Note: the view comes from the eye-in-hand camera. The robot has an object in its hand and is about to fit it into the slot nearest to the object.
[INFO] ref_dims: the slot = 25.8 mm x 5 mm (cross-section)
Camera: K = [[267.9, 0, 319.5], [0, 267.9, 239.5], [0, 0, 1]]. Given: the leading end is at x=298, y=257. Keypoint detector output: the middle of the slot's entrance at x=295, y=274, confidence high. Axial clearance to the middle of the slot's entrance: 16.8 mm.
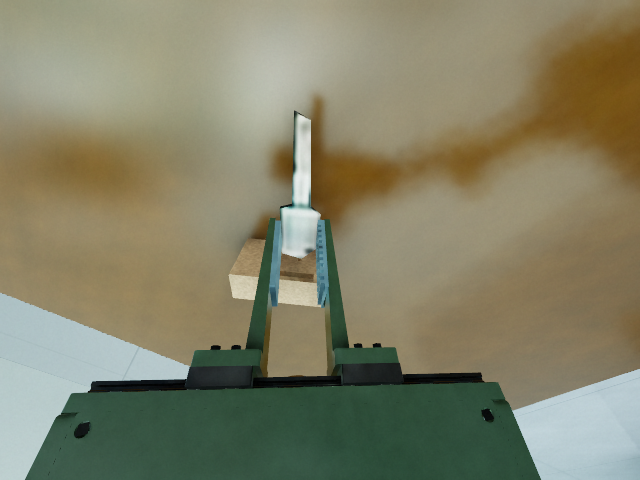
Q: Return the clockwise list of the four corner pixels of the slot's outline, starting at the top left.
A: x=278, y=270, x=313, y=274, x=313, y=279, x=277, y=275
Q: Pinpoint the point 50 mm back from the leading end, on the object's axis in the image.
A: x=299, y=190
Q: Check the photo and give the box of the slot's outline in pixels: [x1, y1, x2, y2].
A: [277, 270, 313, 279]
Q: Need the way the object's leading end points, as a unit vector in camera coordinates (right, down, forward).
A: [-0.06, 0.81, 0.59]
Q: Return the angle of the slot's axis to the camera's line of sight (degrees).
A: 47 deg
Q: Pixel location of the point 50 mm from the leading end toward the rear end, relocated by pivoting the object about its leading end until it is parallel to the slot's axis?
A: x=300, y=190
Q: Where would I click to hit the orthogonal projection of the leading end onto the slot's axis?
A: x=296, y=256
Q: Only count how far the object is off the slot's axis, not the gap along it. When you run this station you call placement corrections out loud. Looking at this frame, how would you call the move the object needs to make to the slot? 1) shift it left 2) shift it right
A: 1
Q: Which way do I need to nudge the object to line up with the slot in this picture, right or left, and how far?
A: Left, 2.0 mm
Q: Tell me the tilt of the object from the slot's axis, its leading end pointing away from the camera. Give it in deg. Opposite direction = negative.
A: 0
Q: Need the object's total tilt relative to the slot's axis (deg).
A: 0 deg
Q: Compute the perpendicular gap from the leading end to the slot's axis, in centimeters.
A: 0.20 cm
